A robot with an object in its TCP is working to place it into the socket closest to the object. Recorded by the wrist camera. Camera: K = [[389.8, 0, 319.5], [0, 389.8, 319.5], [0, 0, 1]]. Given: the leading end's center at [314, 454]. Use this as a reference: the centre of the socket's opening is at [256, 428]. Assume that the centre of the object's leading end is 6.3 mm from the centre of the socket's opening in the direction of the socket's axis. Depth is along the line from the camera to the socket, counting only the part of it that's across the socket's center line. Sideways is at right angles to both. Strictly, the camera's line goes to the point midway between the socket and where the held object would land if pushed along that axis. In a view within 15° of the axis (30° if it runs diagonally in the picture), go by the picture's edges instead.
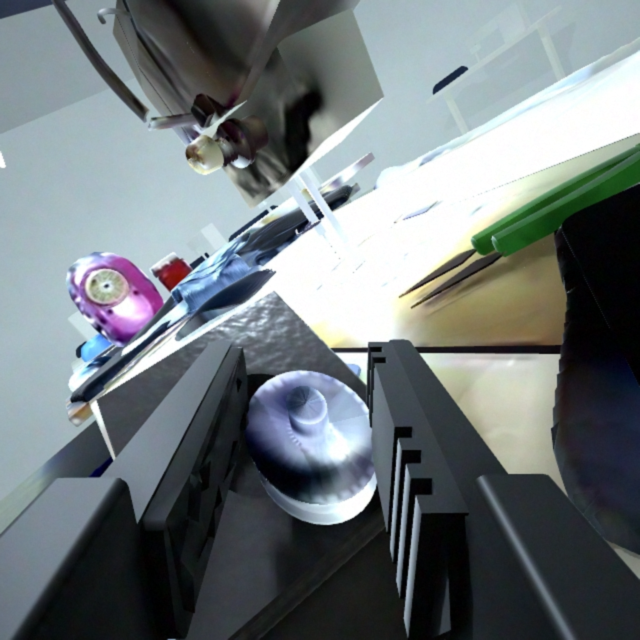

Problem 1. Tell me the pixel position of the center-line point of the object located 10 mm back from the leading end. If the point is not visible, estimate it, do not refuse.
[313, 429]

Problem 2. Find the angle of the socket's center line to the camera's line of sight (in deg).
31.0

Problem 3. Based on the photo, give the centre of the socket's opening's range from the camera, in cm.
8.8 cm

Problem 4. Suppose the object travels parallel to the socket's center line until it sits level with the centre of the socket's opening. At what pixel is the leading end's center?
[320, 467]

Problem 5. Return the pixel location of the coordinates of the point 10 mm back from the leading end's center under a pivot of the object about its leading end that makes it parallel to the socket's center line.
[303, 431]

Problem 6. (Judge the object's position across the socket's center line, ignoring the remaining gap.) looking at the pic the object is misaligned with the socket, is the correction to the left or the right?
to the left

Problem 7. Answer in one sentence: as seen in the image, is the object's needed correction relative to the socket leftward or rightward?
Its needed correction is leftward.

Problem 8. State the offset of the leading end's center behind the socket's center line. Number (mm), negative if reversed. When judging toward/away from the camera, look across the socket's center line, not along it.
-15.0

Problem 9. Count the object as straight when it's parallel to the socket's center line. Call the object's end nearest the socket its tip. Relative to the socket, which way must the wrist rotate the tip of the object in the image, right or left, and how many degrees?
Right, 8.4 degrees

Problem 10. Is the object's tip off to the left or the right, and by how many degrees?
The left, 8.4°
